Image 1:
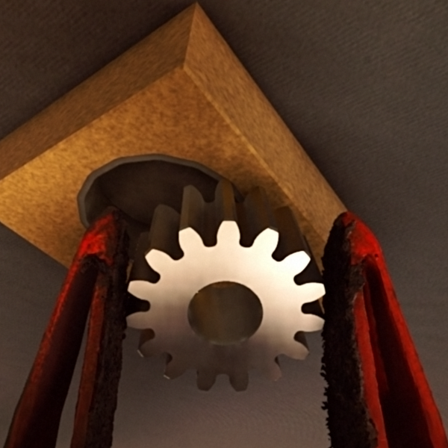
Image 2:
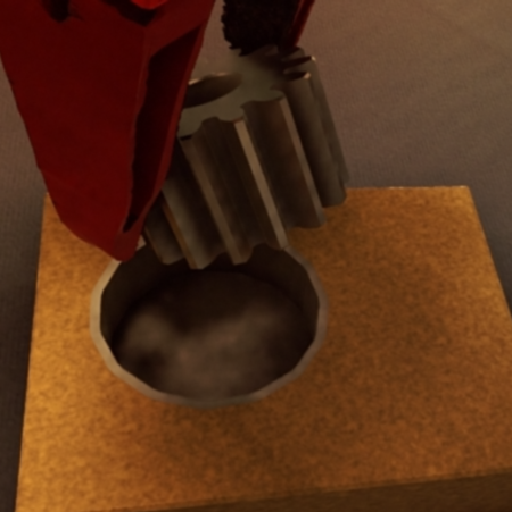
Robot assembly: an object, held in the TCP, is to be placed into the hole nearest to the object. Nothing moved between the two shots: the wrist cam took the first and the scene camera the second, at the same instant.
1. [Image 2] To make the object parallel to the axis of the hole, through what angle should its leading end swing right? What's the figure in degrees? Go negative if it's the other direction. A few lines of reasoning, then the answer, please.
Leading end at (249, 208)
20 mm back along its center line: (212, 116)
If it were straight, that would be at (250, 131)
The difference has a component of 37.3 px left
At about 5.56 px/mm, that's 37.3 / 5.56 = 6.7 mm
Its back end leans asin(6.7 / 20) = 20° that way, so its leading end points right
Final answer: -20
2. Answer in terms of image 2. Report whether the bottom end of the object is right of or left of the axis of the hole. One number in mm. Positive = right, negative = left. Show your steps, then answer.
Leading end at (249, 208), hole at (212, 306)
Gap along the axis ≈ 13.2 mm
Pushed straight in, it lands at (248, 251)
Its miss has a component of 36.7 px right
Scale that way ≈ 4.88 px/mm
Offset = 36.7 / 4.88 = 7.5 mm
Final answer: 7.5
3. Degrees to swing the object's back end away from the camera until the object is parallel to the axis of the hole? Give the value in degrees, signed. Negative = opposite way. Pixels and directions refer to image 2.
-20
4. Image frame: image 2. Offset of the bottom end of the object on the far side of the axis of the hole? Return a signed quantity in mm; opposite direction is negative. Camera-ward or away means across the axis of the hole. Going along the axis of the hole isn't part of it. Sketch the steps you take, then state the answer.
Image 2: leading end at (249, 208), hole at (212, 306)
Image 1: leading end at (221, 260), hole at (164, 220)
Let g be the gap along the axis, d the offset away from image 2's camera, and s the offset to the right in image 2
s ≈ 7.5 mm
In image 2 it looks 19.5 mm out along the axis: 0.6 g + 0.8 d - 0.03 s = 19.5
In image 1 it looks 7.1 mm out along the axis: 0.76 g - 0.44 d + 0.47 s = 7.1
Solving: g = 13.2 mm, d = 14.7 mm
Final answer: 14.7
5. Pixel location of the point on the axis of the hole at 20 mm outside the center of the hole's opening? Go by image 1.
(153, 281)
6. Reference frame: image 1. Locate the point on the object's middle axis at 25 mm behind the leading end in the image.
(225, 313)
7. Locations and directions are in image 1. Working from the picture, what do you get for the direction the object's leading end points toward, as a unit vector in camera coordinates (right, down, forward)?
[0.02, -0.47, 0.88]
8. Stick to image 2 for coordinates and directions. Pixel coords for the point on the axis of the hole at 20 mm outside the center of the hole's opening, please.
(209, 241)
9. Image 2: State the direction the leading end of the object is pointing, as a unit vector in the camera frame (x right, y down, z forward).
[0.23, 0.77, 0.60]
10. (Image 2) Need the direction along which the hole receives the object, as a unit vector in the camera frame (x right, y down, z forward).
[-0.15, 0.58, 0.80]
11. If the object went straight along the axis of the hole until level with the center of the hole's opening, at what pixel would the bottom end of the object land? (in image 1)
(225, 220)
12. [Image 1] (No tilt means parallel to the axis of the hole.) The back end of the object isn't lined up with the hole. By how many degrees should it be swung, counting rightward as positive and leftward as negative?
-2°
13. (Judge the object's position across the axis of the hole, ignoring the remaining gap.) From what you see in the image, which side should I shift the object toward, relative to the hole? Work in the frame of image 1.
The left
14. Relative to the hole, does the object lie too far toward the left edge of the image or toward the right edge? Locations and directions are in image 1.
It lies too far toward the right edge.
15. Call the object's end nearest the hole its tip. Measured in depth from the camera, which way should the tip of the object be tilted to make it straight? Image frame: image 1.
Toward the camera
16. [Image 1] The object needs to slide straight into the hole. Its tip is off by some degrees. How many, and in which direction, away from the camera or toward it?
27 degrees, away from the camera.
